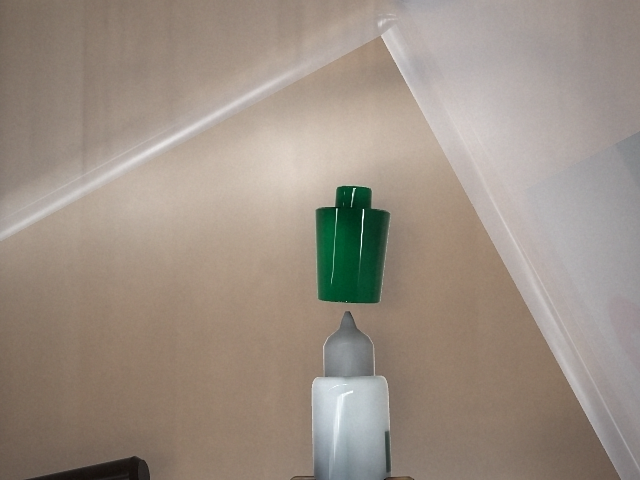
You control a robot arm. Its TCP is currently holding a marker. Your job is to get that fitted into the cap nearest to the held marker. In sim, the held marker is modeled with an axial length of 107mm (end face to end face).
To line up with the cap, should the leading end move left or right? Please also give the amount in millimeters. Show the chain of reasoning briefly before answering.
Leading end at (347, 311), cap at (348, 301)
Gap along the axis ≈ 2.3 mm
Pushed straight in, it lands at (347, 301)
Its miss has a component of 0.8 px left
Scale that way ≈ 4.21 px/mm
Offset = 0.8 / 4.21 = 0.2 mm
=> 0.2 mm right

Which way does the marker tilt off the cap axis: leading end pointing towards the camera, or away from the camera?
away

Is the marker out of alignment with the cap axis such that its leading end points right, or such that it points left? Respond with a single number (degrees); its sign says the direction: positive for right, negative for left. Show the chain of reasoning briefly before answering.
Leading end at (347, 311)
30 mm back along its center line: (351, 443)
If it were straight, that would be at (341, 439)
The difference has a component of 10.3 px right
At about 4.35 px/mm, that's 10.3 / 4.35 = 2.4 mm
Its rear end leans asin(2.4 / 30) = 5° that way, so its leading end points left
=> -5
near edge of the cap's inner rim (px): (348, 302)
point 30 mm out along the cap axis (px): (342, 427)
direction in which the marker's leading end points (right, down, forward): [-0.02, -0.98, 0.20]
